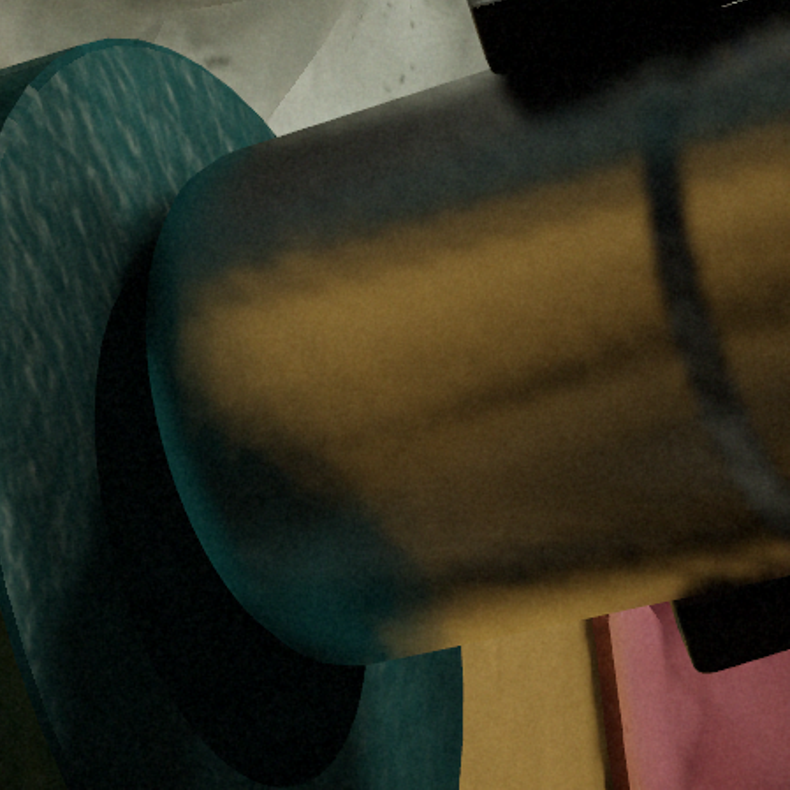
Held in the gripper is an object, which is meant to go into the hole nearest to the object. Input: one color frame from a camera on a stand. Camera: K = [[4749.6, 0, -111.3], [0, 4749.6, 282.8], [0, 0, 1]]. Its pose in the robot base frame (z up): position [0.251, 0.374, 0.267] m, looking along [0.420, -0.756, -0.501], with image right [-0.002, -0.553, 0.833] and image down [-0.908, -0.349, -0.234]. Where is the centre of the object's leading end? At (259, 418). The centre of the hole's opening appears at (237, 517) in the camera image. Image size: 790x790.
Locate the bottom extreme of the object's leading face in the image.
(320, 653)
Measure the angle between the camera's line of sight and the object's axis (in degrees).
64°
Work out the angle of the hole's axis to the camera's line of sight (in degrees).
63°
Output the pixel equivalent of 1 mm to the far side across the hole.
4.5
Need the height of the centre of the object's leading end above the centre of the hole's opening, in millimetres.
2.3 mm
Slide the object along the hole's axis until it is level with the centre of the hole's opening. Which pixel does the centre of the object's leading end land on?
(239, 423)
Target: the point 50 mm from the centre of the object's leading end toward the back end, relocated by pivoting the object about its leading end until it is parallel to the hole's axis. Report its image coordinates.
(715, 303)
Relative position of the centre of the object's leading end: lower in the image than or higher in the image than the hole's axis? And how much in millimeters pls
higher, 9.0 mm
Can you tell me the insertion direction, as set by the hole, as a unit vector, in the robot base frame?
[0.00, 0.00, -1.00]
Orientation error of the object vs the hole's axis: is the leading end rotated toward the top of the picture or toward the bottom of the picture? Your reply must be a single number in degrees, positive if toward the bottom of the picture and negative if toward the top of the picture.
+1
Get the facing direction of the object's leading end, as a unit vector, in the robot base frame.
[-0.01, 0.00, -1.00]
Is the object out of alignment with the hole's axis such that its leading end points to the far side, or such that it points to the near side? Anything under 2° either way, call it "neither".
neither
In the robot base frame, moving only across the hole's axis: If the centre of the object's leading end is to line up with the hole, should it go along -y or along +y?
+y
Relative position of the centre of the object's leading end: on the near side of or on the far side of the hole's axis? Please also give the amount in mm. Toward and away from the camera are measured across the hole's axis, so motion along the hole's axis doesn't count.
far side, 5.6 mm
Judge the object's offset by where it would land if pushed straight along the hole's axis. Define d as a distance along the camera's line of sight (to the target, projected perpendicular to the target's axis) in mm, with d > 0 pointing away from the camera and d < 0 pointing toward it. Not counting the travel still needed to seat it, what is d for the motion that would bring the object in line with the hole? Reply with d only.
-5.6
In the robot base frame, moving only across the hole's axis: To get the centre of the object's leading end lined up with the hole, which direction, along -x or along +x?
-x
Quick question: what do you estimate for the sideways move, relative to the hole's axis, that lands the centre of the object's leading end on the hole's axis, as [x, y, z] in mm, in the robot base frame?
[-10.6, 1.2, 0.0]
